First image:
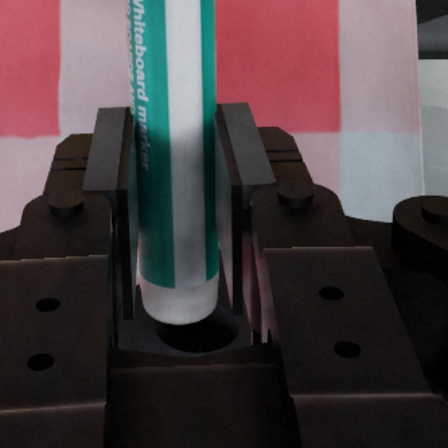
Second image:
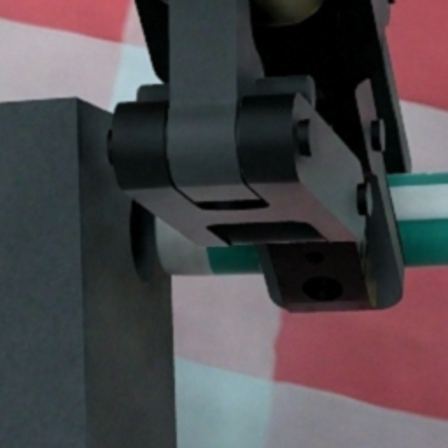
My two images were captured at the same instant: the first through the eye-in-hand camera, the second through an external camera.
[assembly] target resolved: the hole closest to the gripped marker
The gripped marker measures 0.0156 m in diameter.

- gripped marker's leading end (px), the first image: (180, 305)
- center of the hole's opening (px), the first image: (197, 324)
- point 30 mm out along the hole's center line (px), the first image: (195, 186)
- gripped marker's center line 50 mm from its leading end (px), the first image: (172, 62)
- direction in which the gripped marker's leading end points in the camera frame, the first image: [0.03, 0.94, 0.33]
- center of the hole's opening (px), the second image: (143, 235)
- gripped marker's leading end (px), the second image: (162, 232)
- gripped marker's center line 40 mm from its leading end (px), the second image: (399, 221)
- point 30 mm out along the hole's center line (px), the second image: (319, 225)
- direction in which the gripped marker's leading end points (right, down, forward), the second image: [-0.96, 0.06, 0.28]
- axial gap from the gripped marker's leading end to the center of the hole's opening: 2.2 mm
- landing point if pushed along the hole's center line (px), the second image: (150, 233)
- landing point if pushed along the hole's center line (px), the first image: (180, 314)
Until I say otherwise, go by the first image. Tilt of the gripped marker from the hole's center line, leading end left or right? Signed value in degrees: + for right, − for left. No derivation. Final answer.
1
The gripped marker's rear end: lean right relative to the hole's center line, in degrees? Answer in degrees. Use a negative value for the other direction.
-1
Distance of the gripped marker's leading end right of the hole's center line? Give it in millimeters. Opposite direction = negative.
-3.3
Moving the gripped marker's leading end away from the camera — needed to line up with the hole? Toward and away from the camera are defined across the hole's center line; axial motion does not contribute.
no
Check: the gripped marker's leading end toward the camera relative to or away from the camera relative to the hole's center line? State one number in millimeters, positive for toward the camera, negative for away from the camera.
-3.2
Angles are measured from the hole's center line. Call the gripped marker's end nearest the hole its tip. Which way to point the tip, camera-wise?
Away from the camera.
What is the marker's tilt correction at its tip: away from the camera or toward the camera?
The tip needs 2° away from the camera.
